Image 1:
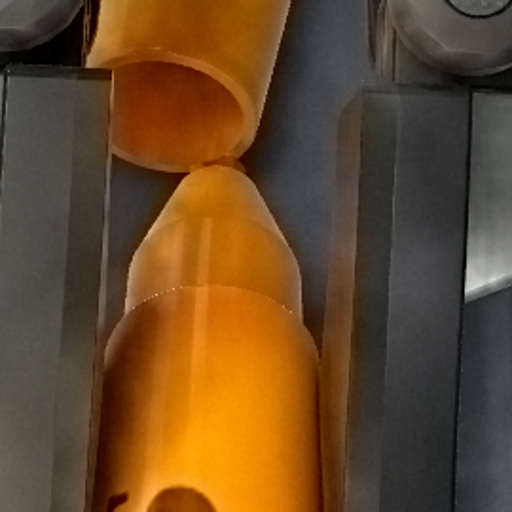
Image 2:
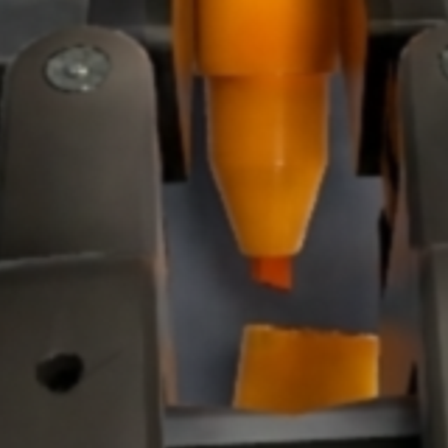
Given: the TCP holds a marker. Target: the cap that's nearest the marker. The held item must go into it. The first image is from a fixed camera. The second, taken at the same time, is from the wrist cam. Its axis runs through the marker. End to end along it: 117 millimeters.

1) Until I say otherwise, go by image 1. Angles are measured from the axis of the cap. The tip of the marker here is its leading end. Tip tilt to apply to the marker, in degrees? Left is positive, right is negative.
-6°
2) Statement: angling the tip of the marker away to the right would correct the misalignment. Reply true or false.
true
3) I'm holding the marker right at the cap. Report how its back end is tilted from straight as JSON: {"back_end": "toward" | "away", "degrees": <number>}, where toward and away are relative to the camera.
{"back_end": "toward", "degrees": 13}
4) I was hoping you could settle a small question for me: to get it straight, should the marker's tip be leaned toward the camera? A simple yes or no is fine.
Yes
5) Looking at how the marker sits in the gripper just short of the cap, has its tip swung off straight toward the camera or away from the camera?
Its tip has swung 13° away from the camera.
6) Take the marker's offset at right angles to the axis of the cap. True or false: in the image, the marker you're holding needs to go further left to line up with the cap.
True
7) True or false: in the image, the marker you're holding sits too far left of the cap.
False
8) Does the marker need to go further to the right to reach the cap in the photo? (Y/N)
N
